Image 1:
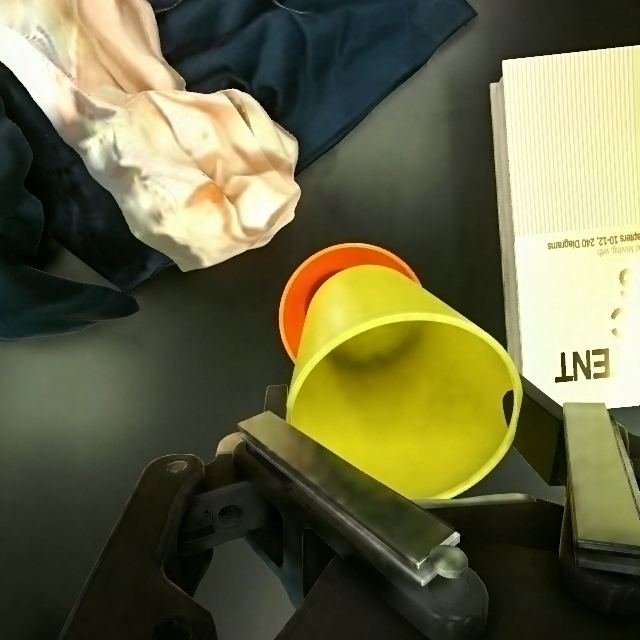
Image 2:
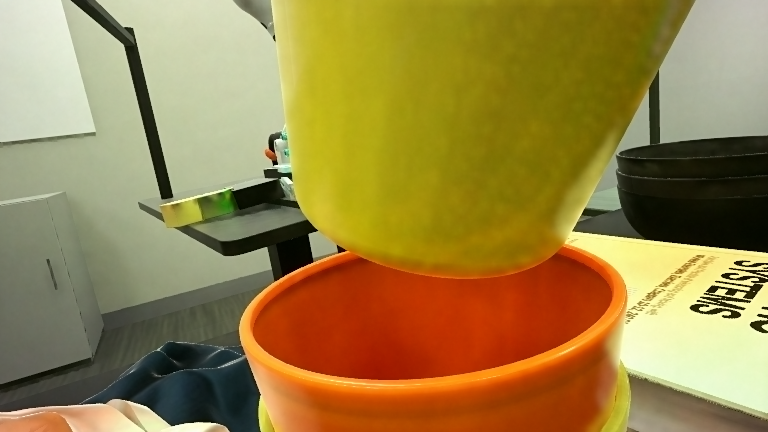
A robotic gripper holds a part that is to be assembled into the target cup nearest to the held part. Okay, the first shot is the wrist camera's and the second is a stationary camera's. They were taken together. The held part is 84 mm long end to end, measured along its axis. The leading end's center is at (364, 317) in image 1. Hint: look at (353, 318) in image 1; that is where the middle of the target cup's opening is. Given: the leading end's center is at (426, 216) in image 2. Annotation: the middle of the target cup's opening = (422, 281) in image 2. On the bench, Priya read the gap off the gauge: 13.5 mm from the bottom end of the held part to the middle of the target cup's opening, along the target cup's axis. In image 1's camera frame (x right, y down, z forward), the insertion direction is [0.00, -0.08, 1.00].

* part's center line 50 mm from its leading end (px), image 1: (384, 370)

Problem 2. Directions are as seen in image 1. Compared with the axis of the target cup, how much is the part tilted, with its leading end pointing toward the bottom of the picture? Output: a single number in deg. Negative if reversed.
-20

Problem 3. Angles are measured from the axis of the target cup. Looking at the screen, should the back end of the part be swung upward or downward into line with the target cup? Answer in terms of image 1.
upward
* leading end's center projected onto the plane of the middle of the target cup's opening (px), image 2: (433, 274)

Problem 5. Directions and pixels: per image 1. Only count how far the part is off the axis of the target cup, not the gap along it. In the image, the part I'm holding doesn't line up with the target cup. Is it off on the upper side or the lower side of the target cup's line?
upper
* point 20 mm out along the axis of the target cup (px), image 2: (411, 190)

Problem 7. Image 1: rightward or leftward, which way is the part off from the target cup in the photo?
rightward

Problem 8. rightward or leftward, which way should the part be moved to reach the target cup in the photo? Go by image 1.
leftward
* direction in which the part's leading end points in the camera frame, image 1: [-0.07, -0.41, 0.91]
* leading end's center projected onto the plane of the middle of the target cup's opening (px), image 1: (361, 315)
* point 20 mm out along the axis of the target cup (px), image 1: (356, 321)

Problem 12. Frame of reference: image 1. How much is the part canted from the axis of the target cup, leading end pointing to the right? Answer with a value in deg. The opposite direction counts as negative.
-4

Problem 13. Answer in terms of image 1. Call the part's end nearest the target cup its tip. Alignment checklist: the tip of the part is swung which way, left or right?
left

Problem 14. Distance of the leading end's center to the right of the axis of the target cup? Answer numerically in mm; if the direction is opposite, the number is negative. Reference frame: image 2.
+2.5

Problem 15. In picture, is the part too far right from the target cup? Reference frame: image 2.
Yes

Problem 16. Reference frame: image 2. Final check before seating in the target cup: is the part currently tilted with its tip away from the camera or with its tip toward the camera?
It is tilted with its tip 14° away from the camera.

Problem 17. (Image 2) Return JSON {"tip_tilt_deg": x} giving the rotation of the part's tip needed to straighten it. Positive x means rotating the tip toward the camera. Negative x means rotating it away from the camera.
{"tip_tilt_deg": 14}
